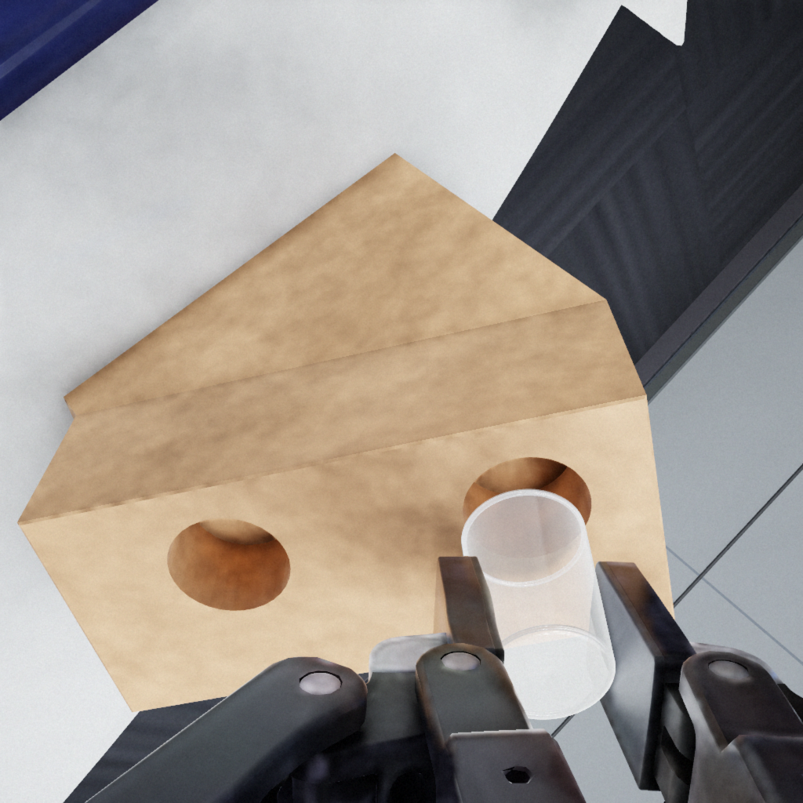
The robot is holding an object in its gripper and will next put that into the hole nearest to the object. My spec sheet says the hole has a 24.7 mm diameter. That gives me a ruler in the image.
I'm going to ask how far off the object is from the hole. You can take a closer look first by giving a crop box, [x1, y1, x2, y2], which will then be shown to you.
[340, 360, 680, 700]
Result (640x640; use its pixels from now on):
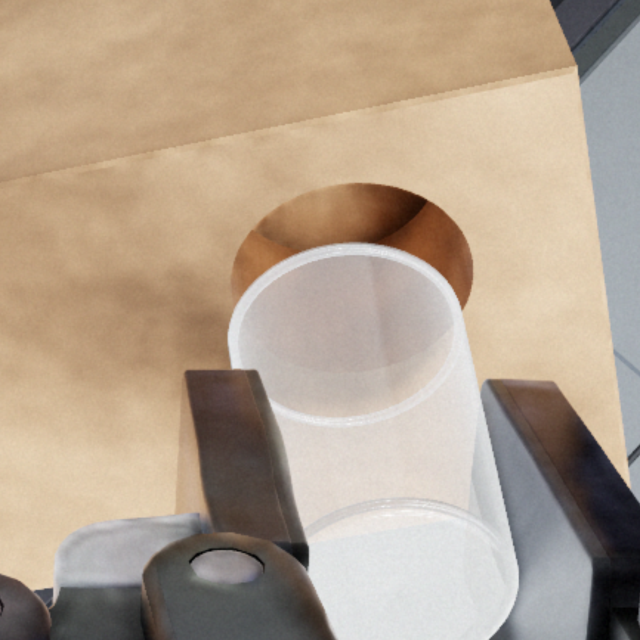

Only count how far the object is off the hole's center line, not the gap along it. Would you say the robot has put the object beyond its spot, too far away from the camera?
Yes

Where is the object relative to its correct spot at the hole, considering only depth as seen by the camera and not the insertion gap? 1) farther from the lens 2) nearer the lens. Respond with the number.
1

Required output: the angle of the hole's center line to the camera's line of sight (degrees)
39

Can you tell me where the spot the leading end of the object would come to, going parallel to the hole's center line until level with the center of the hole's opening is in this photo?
x=343, y=321

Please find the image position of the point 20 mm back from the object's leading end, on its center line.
x=371, y=476

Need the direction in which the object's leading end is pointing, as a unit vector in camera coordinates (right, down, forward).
[-0.01, -0.53, 0.85]

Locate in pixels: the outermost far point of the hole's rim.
x=366, y=371

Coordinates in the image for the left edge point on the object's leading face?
x=229, y=354

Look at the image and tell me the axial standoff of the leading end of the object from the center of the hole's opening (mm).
2.2

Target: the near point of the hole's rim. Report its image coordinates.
x=335, y=184

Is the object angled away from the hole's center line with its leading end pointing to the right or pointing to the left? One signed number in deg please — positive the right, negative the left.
-1

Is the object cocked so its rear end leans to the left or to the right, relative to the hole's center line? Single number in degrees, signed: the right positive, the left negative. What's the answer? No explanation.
1

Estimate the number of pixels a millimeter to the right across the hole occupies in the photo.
9.9

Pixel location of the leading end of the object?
x=345, y=335

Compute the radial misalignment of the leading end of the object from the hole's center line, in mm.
5.4
